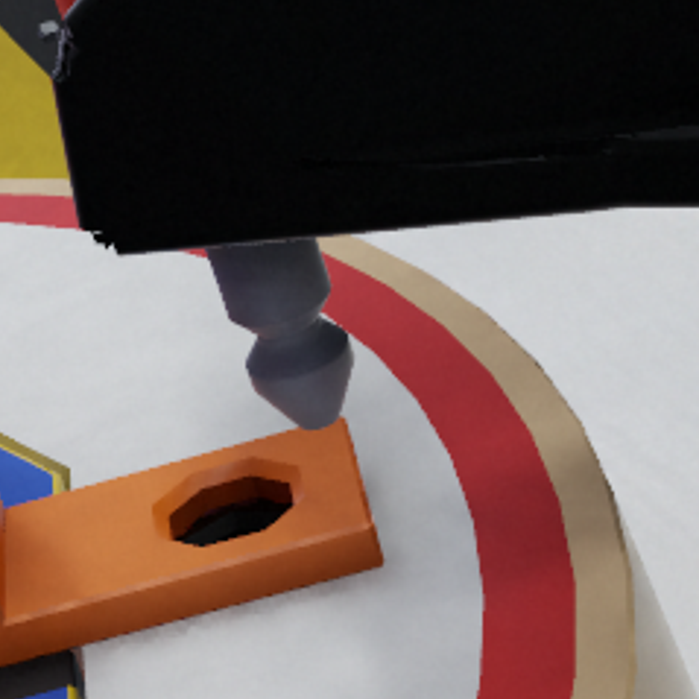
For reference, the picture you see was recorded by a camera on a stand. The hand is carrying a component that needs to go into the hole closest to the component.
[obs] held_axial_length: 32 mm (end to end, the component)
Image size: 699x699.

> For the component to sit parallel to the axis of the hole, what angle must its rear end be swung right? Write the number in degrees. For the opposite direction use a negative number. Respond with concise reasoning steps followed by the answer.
Leading end at (320, 422)
10 mm back along its center line: (270, 271)
If it were straight, that would be at (273, 270)
The difference has a component of 4.2 px left
At about 18.17 px/mm, that's 4.2 / 18.17 = 0.2 mm
Its rear end leans asin(0.2 / 10) = 1° that way, so its leading end points right
Answer: 1
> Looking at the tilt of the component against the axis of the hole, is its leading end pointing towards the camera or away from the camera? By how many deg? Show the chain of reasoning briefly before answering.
If it were straight, the component would be seen about 63° from end-on
It's seen about 62° from end-on
Its rear end leans 63 - 62 = 1° towards the camera, so its leading end points away from the camera
Answer: 1° away
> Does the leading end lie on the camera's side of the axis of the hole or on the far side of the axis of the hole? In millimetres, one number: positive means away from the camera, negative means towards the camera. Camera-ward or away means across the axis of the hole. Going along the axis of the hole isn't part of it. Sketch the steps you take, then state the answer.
Leading end at (320, 422), hole at (227, 502)
Gap along the axis ≈ 5.8 mm
Pushed straight in, it lands at (346, 507)
Its miss has a component of 38.4 px towards the camera
Scale that way ≈ 8.19 px/mm
Offset = 38.4 / 8.19 = 4.7 mm
Answer: -4.7
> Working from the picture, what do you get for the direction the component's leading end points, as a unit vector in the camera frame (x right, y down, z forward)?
[0.36, 0.85, 0.39]
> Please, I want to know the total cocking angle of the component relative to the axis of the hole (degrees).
1
